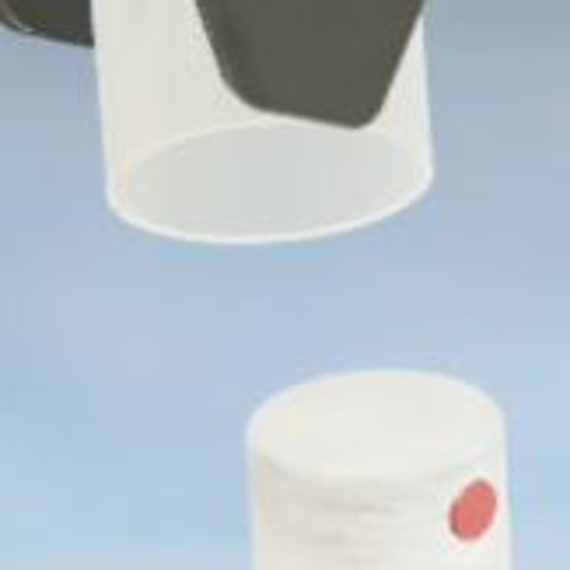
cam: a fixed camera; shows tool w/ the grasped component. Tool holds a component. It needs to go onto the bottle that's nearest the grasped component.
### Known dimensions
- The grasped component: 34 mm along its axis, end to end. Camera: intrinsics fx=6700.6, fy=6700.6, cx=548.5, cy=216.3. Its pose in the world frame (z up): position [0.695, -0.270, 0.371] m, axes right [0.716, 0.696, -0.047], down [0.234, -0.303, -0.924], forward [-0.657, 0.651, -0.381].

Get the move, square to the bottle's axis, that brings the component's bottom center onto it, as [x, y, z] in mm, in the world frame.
[11.2, -2.2, 0.0]
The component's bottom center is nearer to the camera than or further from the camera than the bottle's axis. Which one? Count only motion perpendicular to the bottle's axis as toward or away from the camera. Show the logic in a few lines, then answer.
Bottom at (269, 181), bottle at (374, 416)
Gap along the axis ≈ 13.6 mm
Pushed straight on, it lands at (282, 364)
Its miss has a component of 57.8 px further from the camera
Scale that way ≈ 5.93 px/mm
Offset = 57.8 / 5.93 = 9.7 mm
Answer: Further
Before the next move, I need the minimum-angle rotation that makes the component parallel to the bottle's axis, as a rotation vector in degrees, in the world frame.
[0, 1, 0]
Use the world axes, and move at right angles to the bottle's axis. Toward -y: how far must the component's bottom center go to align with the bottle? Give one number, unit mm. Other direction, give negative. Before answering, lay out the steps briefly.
Move to the right ≈ 6.0 mm, along [0.68, 0.74, 0.00]
Move further from the camera ≈ -9.7 mm, along [-0.74, 0.68, 0.00]
y: 6.0 × 0.74 + -9.7 × 0.68 = -2.2 mm
Answer: 2.2
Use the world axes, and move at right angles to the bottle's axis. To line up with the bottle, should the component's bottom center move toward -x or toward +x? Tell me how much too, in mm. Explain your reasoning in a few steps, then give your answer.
Move to the right ≈ 6.0 mm, along [0.68, 0.74, 0.00]
Move further from the camera ≈ -9.7 mm, along [-0.74, 0.68, 0.00]
x: 6.0 × 0.68 + -9.7 × -0.74 = 11.3 mm
Answer: 11.3 mm +x
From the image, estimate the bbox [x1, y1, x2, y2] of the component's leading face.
[107, 120, 432, 244]
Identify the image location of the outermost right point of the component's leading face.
(433, 169)
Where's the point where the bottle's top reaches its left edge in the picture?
(244, 425)
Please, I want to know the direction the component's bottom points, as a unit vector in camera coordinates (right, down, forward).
[0.06, 0.92, 0.38]
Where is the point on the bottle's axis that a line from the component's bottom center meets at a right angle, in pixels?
(362, 230)
